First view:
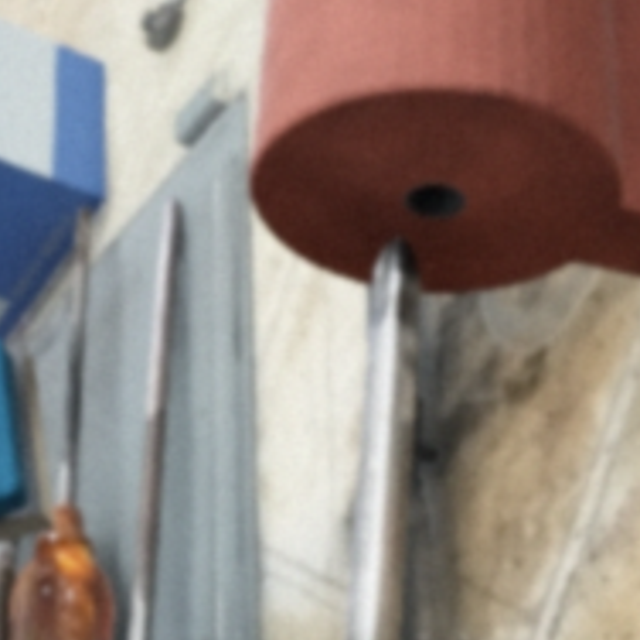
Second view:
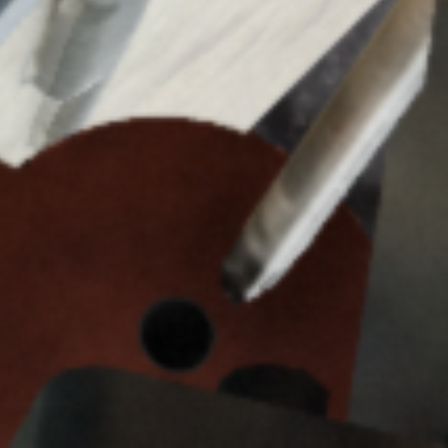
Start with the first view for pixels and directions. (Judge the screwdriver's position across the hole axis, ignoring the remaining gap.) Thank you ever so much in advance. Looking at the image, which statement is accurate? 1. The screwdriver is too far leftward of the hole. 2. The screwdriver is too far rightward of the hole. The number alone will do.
1

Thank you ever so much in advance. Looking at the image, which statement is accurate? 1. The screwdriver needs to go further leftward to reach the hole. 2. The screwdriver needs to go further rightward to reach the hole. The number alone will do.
2

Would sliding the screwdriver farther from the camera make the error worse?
Yes

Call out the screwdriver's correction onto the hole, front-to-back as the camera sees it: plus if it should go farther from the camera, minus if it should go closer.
-3.1 mm

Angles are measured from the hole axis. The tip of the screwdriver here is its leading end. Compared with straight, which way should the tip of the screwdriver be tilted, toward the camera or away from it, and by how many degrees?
Away from the camera, 4°

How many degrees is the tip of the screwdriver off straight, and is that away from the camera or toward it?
4°, toward the camera

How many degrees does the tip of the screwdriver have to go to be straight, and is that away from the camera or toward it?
4°, away from the camera

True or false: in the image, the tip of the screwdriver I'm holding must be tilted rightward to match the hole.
False

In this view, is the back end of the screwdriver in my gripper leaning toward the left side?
Yes
